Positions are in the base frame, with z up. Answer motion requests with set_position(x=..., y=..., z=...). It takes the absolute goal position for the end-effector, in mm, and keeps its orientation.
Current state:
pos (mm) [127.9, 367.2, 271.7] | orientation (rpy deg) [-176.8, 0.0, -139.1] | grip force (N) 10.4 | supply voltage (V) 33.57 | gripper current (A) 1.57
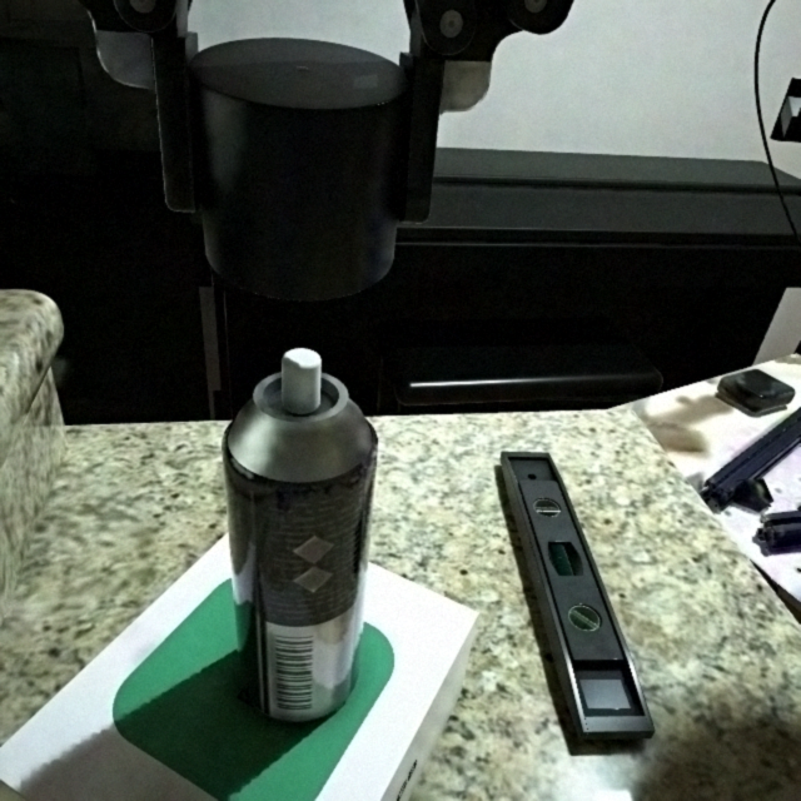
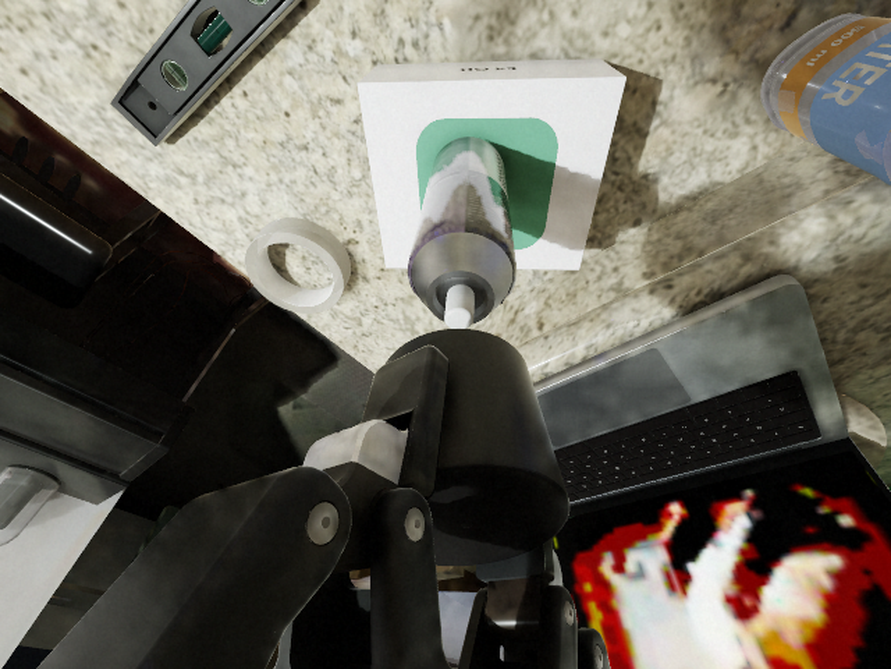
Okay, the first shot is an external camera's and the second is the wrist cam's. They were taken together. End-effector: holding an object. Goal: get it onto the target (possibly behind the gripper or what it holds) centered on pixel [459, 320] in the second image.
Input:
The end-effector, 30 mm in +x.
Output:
set_position(x=157.9, y=367.2, z=271.7)

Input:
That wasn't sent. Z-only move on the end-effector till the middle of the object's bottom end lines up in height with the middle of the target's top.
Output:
set_position(x=127.9, y=367.2, z=237.2)
